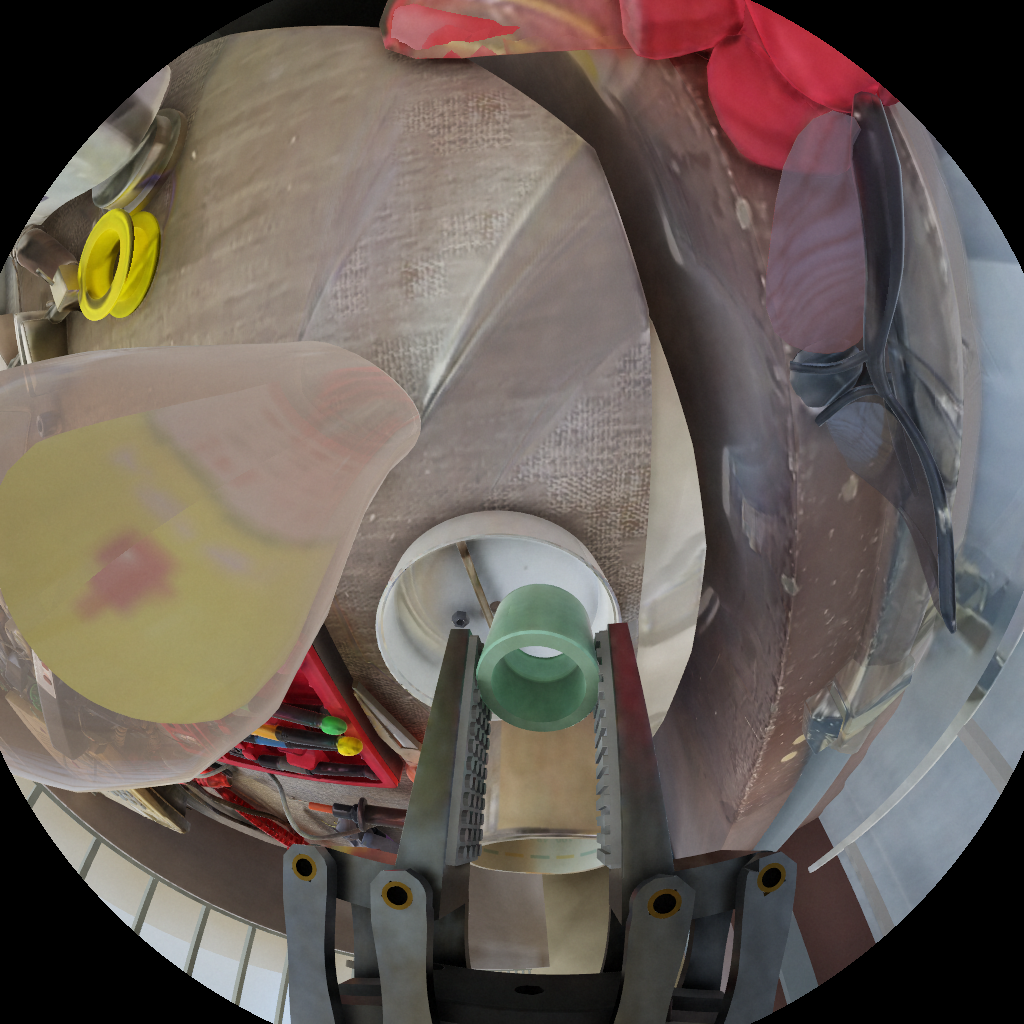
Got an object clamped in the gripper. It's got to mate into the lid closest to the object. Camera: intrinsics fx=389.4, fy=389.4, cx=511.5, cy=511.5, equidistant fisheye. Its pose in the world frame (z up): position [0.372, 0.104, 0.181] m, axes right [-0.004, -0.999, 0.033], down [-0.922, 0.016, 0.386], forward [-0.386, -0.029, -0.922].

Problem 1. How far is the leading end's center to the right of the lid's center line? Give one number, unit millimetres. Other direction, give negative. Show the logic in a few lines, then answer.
Leading end at [542, 625], lid at [498, 646]
Gap along the axis ≈ 19.8 mm
Pushed straight in, it lands at [536, 589]
Its miss has a component of 42.2 px right
Scale that way ≈ 2.81 px/mm
Offset = 42.2 / 2.81 = 15.0 mm
Answer: 15.0
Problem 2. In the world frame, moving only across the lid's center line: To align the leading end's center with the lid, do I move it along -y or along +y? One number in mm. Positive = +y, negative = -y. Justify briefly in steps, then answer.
Move right ≈ -15.0 mm, along [0.06, -1.00, 0.00]
Move to the far side ≈ 25.0 mm, along [-1.00, -0.06, 0.00]
y: -15.0 × -1.0 + 25.0 × -0.06 = 13.5 mm
Answer: 13.5
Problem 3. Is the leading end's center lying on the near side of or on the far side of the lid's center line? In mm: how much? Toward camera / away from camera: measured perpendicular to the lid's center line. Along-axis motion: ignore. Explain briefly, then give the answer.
Leading end at [542, 625], lid at [498, 646]
Gap along the axis ≈ 19.8 mm
Pushed straight in, it lands at [536, 589]
Its miss has a component of 54.3 px to the near side
Scale that way ≈ 2.17 px/mm
Offset = 54.3 / 2.17 = 25.0 mm
Answer: 25.0 mm to the near side
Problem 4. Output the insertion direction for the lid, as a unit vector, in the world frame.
[0.00, 0.00, -1.00]
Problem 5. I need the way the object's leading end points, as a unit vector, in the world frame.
[-0.24, -0.13, -0.96]
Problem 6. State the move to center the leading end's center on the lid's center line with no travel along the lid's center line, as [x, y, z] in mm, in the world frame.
[-25.8, 13.6, 0.0]
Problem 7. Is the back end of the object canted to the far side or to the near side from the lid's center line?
near side
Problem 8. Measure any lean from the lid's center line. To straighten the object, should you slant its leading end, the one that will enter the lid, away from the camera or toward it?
toward
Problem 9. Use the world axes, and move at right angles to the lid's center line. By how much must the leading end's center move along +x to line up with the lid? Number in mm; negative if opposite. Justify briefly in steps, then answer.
Move right ≈ -15.0 mm, along [0.06, -1.00, 0.00]
Move to the far side ≈ 25.0 mm, along [-1.00, -0.06, 0.00]
x: -15.0 × 0.06 + 25.0 × -1.0 = -25.9 mm
Answer: -25.9
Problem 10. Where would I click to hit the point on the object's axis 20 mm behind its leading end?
[540, 659]
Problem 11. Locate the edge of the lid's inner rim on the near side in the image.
[486, 536]
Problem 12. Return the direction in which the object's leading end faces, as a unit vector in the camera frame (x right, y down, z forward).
[0.10, -0.15, 0.98]
